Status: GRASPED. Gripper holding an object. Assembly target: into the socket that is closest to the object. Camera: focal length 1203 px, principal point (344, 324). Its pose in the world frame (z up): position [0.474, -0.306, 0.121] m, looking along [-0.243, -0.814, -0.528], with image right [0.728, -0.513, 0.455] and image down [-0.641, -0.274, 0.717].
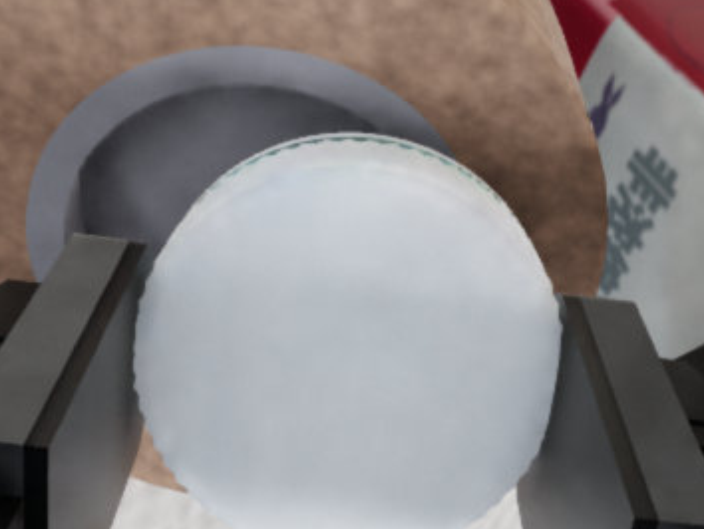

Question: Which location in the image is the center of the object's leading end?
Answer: (350, 328)
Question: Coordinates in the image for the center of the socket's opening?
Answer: (253, 257)
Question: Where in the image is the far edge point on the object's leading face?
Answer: (330, 506)
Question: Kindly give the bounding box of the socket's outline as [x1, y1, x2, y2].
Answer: [63, 85, 440, 399]
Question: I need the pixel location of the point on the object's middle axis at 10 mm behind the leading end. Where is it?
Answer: (348, 362)
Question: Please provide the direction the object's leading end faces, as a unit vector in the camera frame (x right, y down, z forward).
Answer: [0.02, -0.30, 0.95]
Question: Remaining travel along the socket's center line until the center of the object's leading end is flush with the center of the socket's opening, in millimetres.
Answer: 12.0 mm
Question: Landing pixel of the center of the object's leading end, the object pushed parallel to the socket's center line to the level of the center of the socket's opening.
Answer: (351, 259)
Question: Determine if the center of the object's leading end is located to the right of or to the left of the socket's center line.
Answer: Right
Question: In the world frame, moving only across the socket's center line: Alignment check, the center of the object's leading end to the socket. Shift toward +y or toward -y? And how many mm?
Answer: 5.4 mm +y
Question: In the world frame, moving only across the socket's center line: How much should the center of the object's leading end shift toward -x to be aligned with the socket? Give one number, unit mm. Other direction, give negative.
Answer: 7.4
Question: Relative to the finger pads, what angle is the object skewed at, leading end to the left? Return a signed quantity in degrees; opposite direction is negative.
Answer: 0
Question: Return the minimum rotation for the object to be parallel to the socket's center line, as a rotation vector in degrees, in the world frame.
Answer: [14, -10, 9]
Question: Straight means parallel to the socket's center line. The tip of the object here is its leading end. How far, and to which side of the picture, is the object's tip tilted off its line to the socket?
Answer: 2° to the right
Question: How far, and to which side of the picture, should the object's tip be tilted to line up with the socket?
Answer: 2° to the left
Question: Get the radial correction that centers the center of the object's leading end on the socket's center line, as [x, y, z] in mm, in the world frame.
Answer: [-7.4, 5.4, -4.9]
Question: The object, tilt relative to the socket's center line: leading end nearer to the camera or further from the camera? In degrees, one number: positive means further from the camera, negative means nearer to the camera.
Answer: 19
